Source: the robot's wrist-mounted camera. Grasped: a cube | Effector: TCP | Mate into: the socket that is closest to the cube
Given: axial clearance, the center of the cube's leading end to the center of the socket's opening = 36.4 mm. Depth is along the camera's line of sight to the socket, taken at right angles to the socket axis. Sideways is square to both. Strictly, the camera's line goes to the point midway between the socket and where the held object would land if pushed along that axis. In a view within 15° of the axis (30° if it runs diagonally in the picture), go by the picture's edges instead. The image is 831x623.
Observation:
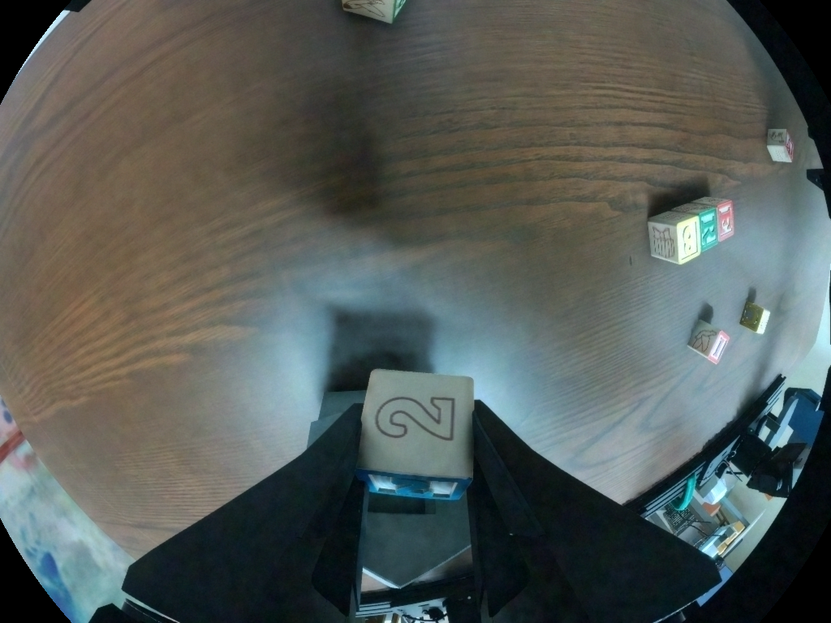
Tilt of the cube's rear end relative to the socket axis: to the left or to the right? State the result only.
Left

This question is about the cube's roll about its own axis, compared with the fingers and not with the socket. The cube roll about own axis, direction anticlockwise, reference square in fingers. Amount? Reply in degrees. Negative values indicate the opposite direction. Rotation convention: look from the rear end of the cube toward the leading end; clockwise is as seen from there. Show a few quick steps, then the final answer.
Across its leading end, its midline runs from [373, 450] to [460, 458]
Square in the fingers, that would run from [373, 454] to [460, 453]
So it's rolled about 7° clockwise
Answer: -7

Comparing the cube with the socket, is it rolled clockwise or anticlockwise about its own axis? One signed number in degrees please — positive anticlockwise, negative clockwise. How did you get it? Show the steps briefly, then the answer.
Across its leading end, its midline runs from [373, 450] to [460, 458]
Matched to the socket, that would run from [373, 455] to [460, 453]
So it's rolled about 7° clockwise
Answer: -7

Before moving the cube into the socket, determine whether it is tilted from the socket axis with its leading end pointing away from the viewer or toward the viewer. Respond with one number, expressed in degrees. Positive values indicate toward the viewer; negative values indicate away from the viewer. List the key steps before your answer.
Leading end at [416, 455]
20 mm back along its center line: [417, 433]
If it were straight, that would be at [432, 429]
The difference has a component of 10.4 px toward the viewer
At about 2.99 px/mm, that's 10.4 / 2.99 = 3.5 mm
Its rear end leans asin(3.5 / 20) = 10° that way, so its leading end points away from the viewer
Answer: -10

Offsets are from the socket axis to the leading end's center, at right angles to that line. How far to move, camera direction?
2.5 mm away from the camera.

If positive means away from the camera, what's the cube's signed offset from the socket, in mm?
-2.5 mm

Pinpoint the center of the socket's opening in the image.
[399, 480]

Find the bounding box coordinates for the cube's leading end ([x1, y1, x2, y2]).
[366, 412, 461, 500]

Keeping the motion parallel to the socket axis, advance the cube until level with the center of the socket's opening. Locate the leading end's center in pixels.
[397, 485]

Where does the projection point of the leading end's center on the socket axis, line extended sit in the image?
[418, 448]

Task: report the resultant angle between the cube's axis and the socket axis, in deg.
13°
